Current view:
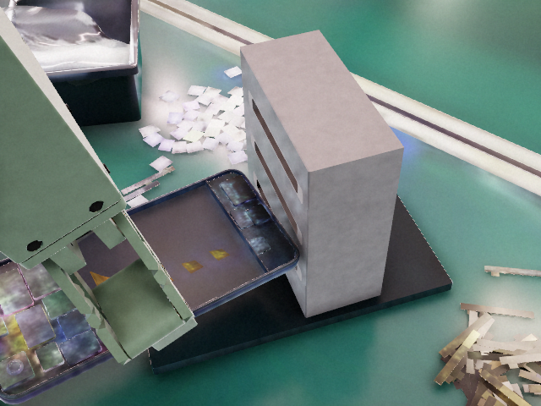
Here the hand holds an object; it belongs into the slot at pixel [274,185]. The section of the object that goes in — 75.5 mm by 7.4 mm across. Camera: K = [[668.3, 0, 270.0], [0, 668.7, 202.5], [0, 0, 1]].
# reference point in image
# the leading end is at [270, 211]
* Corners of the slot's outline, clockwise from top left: [254, 139], [297, 225], [297, 236], [254, 149]
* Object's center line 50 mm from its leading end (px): [194, 245]
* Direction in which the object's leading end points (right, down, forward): [0.84, -0.37, 0.39]
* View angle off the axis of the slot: 77.4°
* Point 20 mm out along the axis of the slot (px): [242, 193]
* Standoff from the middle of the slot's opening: 7.9 mm
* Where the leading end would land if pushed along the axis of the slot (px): [283, 208]
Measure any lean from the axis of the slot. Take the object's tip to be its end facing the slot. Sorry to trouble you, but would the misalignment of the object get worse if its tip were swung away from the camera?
Yes
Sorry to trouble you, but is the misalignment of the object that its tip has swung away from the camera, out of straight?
Yes
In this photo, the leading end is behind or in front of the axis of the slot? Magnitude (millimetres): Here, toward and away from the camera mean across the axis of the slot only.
Can't tell exactly from this view: probably between 11.0 mm in front and 1.0 mm behind. A closer look or another angle would help.
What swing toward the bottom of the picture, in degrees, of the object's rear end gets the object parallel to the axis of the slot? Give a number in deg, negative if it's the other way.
-8.0
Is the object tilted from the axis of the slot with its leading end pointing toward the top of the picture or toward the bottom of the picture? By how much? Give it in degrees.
Up, 8.0°
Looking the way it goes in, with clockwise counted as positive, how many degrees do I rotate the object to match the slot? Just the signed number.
-9.8
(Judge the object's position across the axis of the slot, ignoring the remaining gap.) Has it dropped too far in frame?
Yes
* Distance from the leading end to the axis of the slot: 15.7 mm
